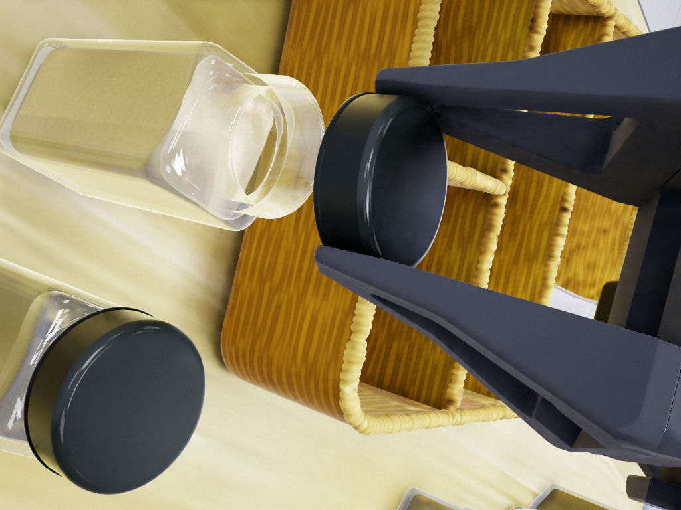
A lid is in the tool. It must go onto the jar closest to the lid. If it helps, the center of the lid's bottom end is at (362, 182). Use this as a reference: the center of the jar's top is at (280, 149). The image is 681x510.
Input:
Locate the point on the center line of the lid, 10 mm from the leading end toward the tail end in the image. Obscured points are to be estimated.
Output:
(398, 186)
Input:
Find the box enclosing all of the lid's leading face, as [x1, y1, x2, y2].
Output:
[311, 92, 404, 271]
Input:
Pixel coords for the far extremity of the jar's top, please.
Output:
(327, 157)
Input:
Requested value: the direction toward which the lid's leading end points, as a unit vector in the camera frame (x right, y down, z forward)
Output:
[-0.84, -0.13, 0.52]
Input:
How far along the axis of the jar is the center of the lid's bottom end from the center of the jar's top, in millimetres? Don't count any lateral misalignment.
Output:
27 mm
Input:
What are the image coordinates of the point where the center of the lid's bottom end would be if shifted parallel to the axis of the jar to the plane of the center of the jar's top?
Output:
(284, 169)
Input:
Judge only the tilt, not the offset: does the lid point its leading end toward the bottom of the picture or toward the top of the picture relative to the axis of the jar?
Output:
down
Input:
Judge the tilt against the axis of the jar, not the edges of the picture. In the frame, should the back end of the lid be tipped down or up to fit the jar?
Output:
down
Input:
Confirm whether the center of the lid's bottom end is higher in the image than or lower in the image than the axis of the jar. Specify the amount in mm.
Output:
lower, 5 mm
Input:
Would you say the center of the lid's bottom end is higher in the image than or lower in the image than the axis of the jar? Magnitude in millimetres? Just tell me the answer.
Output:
lower, 5 mm
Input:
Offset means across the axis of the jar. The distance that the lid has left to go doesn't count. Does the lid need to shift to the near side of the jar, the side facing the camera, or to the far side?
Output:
near
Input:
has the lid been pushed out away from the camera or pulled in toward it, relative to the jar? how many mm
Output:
pushed out away from the camera, 3 mm
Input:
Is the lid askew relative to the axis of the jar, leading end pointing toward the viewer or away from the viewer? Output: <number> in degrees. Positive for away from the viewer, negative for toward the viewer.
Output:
-8.2
